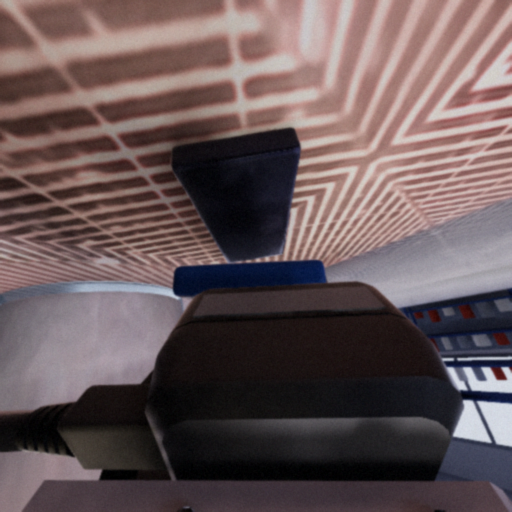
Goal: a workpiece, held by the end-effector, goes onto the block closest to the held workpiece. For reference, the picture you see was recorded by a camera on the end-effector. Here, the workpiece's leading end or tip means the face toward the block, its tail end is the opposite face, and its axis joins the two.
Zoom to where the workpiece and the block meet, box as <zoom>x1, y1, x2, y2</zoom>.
<zoom>120, 30, 410, 320</zoom>
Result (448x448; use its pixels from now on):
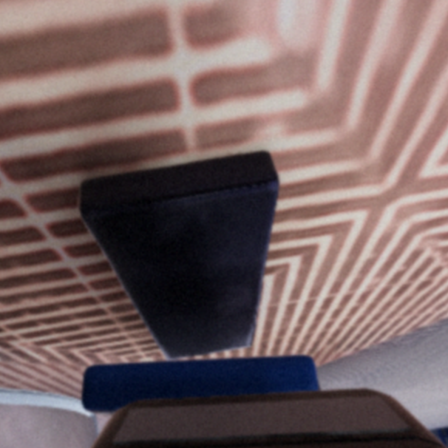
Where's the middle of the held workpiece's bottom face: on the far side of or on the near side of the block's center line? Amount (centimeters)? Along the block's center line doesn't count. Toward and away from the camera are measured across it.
0.4 cm to the near side
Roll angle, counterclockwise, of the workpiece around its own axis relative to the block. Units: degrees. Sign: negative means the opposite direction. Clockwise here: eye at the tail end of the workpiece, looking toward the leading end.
1
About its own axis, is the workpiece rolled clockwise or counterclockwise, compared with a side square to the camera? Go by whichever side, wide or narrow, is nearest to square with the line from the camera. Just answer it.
counterclockwise
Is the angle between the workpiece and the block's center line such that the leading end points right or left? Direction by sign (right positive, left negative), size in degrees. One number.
7
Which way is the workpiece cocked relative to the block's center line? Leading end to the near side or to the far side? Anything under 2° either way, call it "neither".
near side
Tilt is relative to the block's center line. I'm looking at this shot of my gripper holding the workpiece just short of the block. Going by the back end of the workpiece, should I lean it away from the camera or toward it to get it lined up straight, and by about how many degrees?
Toward the camera, 7°
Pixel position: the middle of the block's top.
(200, 308)
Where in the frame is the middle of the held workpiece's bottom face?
(213, 392)
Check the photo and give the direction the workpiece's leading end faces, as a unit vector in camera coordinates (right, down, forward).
[-0.04, -0.97, 0.25]
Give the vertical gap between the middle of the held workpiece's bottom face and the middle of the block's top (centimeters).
4.6
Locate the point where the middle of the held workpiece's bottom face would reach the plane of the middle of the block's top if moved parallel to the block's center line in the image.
(199, 304)
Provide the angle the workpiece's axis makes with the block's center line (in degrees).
10
